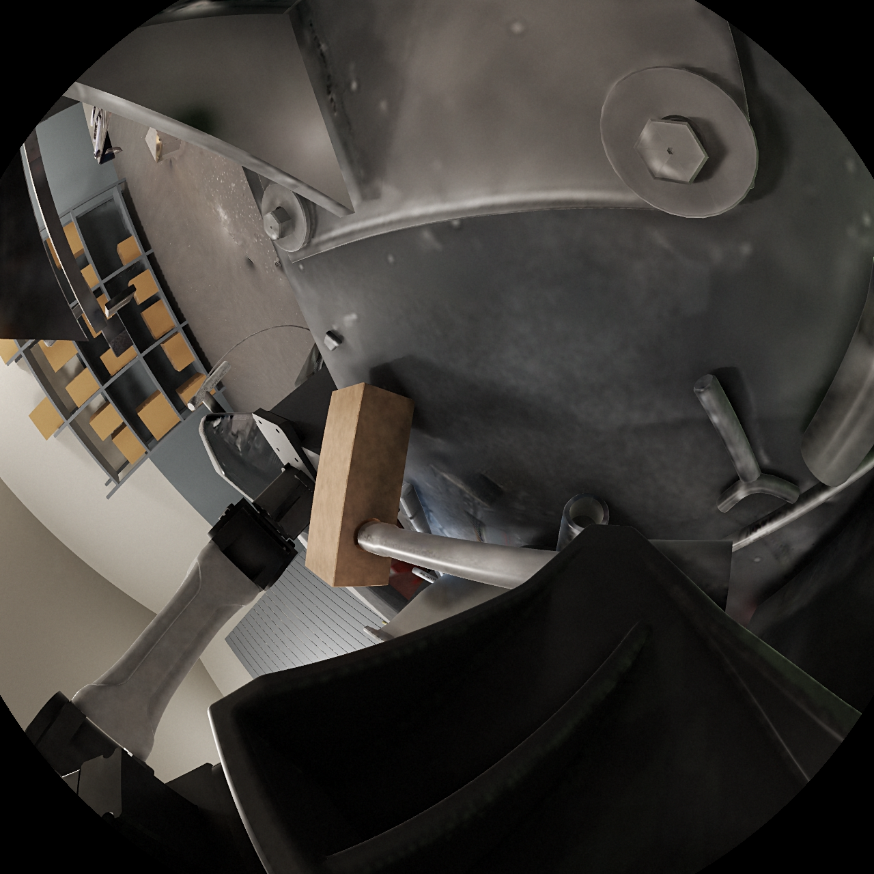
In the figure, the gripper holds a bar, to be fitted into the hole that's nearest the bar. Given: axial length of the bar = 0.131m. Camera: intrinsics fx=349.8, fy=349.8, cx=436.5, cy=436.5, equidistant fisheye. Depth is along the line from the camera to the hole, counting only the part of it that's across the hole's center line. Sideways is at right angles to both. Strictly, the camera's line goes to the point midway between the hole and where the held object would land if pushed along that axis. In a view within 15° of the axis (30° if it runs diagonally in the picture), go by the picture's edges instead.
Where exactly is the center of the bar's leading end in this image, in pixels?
(371, 535)

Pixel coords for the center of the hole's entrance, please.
(368, 534)

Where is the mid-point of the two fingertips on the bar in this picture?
(616, 558)

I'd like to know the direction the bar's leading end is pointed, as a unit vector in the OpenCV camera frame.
[-0.66, 0.10, 0.74]

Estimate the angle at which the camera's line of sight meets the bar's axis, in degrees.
31.6°

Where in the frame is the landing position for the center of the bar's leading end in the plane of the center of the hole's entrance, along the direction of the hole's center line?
(368, 534)

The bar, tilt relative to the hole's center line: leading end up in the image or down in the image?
Down

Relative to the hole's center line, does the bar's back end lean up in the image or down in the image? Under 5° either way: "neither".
neither

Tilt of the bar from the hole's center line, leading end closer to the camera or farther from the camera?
Farther
